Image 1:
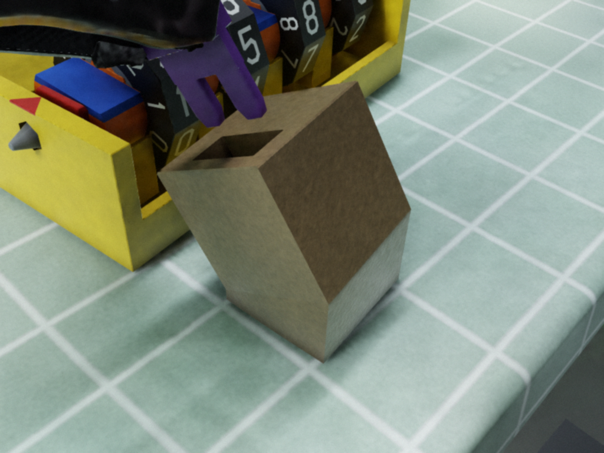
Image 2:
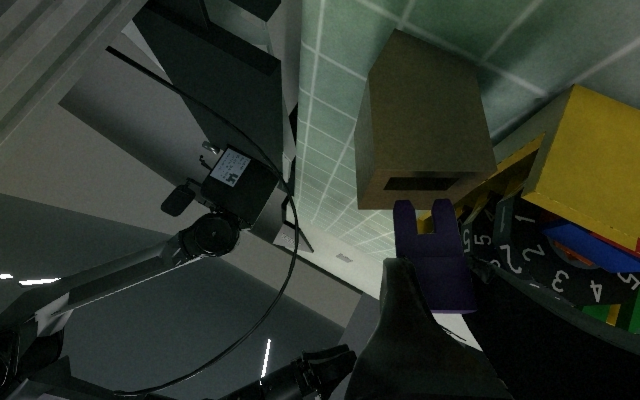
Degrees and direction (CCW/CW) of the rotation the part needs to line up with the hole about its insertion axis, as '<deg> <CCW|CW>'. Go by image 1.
8.9 CW
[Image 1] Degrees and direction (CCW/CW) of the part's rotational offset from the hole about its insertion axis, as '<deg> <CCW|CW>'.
8.9 CCW
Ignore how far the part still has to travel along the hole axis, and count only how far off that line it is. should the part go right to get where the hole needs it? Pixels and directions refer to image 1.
no
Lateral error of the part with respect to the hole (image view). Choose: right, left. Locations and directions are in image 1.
Right
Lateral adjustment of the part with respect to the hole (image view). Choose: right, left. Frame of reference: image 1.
Left
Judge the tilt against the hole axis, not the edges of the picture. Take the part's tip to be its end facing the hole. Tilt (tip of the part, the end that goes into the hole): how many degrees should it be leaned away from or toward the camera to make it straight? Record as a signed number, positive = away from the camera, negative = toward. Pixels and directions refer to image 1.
-5.0°
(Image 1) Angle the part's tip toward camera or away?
toward
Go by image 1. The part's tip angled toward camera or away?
away
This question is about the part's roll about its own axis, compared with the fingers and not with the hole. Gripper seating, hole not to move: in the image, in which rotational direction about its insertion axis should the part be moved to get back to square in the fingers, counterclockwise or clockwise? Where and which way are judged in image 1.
Clockwise
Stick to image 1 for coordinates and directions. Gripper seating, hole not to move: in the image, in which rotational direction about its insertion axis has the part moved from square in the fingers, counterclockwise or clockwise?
Counterclockwise
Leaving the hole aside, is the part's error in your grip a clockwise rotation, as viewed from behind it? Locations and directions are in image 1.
No
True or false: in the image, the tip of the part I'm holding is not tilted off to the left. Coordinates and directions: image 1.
True
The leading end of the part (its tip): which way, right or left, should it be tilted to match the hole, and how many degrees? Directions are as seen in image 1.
Left, 3.3°
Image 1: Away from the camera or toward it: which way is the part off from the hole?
away
